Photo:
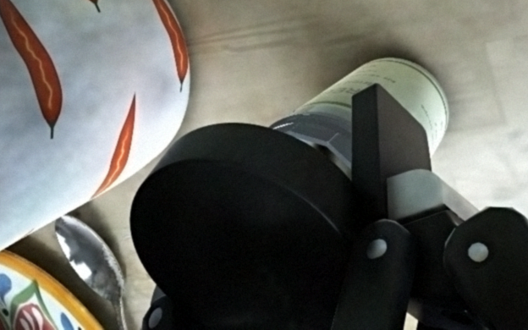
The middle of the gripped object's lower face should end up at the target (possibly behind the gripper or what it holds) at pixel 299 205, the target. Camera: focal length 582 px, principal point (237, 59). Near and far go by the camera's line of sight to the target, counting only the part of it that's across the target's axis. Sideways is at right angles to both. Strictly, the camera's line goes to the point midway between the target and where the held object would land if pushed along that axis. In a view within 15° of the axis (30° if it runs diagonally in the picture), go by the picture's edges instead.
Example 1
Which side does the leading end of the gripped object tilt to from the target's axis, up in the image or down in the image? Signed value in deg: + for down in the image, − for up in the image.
-15
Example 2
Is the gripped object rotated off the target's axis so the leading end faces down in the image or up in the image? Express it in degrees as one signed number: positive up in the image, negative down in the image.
15
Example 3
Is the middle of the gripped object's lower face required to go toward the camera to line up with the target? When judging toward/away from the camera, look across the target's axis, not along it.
No
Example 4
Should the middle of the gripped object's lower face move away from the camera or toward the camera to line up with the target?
Away
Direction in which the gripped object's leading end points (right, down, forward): [0.36, -0.45, 0.82]
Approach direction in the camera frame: [0.50, -0.21, 0.84]
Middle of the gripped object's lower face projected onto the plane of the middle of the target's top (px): (320, 159)
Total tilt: 16°
